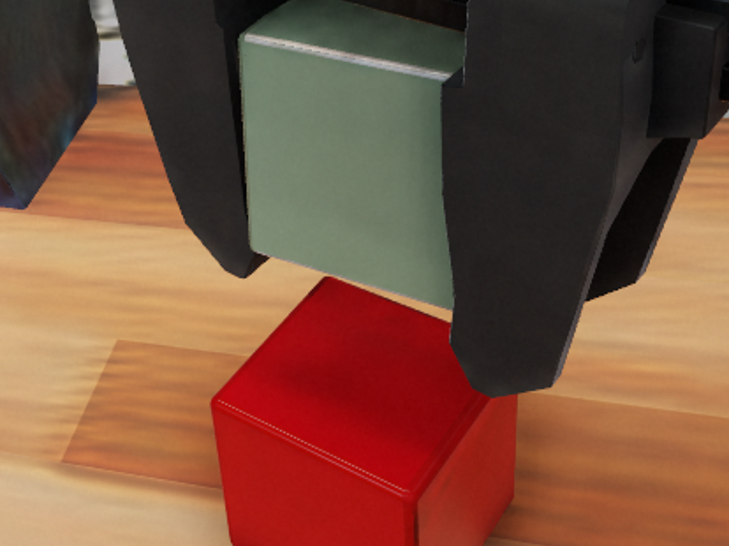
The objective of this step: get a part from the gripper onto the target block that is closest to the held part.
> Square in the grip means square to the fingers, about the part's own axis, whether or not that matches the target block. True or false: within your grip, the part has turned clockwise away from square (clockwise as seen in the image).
False
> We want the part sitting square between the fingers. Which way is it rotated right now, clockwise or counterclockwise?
Right now it's rotated counterclockwise, by 9.1°.
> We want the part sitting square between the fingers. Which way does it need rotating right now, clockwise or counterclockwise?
It needs rotating clockwise, by 9.1°.
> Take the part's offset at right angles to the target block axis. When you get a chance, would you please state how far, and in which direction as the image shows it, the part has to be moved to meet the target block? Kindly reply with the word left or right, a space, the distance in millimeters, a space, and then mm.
left 7.1 mm
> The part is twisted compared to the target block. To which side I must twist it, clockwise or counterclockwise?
Clockwise
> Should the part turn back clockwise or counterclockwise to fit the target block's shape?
clockwise
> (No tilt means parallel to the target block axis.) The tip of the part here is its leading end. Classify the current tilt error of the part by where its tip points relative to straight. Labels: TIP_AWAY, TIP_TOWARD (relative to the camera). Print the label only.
TIP_TOWARD
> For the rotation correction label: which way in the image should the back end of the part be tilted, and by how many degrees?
Left, 2.3°
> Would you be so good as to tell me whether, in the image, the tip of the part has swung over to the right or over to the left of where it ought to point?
It has swung 2.3° over to the left.
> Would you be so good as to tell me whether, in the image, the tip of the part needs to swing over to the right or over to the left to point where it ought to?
It needs to swing 2.3° over to the right.
